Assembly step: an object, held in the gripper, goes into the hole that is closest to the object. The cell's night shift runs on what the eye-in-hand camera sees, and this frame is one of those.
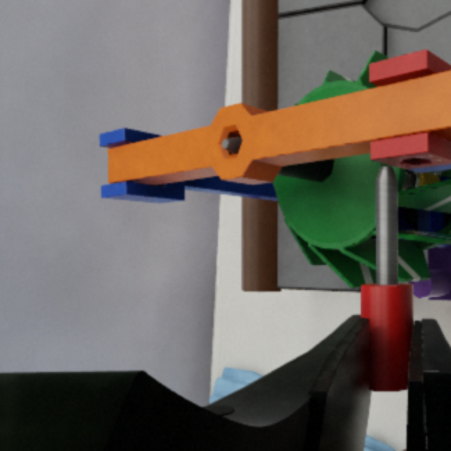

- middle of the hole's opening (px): [415, 161]
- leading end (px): [386, 166]
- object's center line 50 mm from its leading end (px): [387, 349]
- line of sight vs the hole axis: 80 degrees
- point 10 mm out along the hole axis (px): [416, 198]
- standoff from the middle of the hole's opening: 2 mm
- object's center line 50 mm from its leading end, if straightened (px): [388, 349]
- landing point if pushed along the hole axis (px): [386, 161]
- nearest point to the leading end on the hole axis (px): [415, 167]
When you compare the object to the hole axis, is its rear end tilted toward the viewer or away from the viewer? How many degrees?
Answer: 0 degrees
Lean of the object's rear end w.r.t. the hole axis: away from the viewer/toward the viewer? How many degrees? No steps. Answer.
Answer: 0 degrees
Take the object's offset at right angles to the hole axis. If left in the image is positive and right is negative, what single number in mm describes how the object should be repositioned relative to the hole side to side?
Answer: -8 mm
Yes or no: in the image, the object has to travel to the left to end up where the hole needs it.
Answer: No
